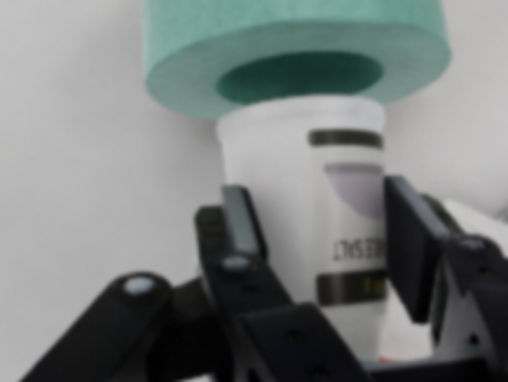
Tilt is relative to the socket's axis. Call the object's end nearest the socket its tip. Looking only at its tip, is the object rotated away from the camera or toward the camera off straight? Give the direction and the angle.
Toward the camera, 2°
